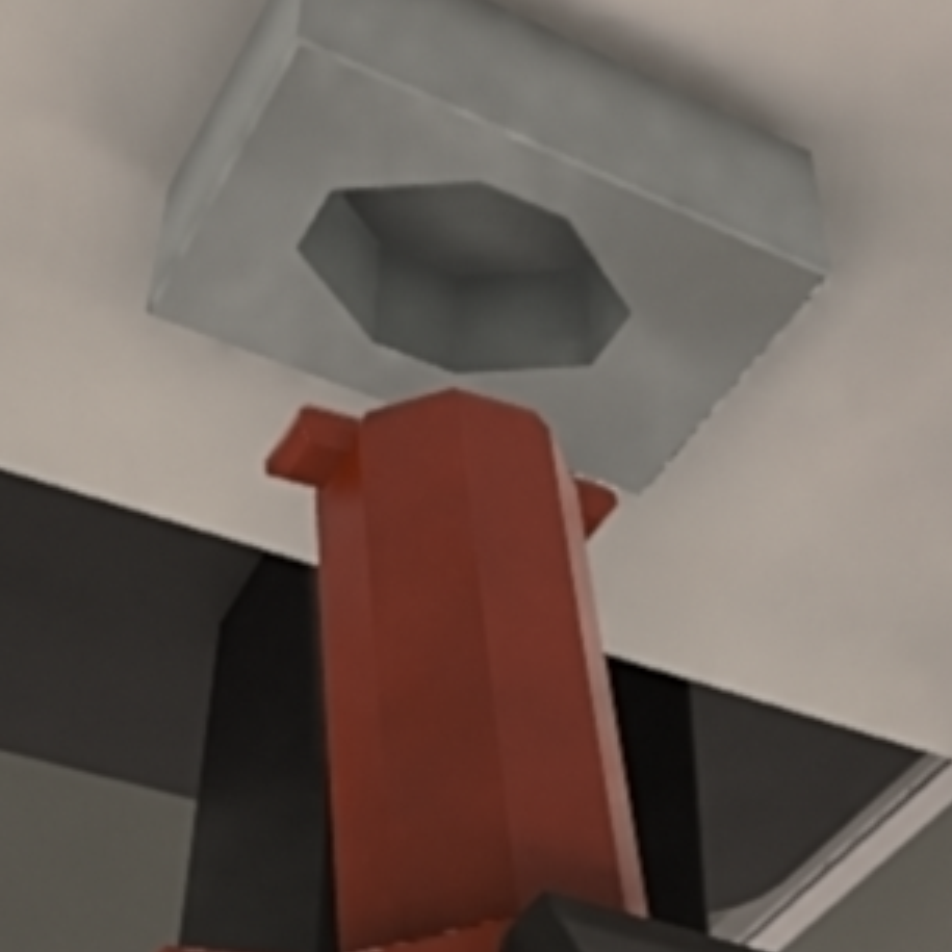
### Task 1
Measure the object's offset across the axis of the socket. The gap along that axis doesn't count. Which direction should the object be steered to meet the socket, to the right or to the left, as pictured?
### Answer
It should be steered to the right.
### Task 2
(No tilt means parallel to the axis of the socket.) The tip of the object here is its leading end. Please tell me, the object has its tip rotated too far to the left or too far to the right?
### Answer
Too far to the left.
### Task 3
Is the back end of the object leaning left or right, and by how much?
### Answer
Right, 6°
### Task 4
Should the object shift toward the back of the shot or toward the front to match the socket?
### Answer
Toward the back
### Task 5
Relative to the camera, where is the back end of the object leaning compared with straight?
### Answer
Away from the camera
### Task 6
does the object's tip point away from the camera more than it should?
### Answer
no
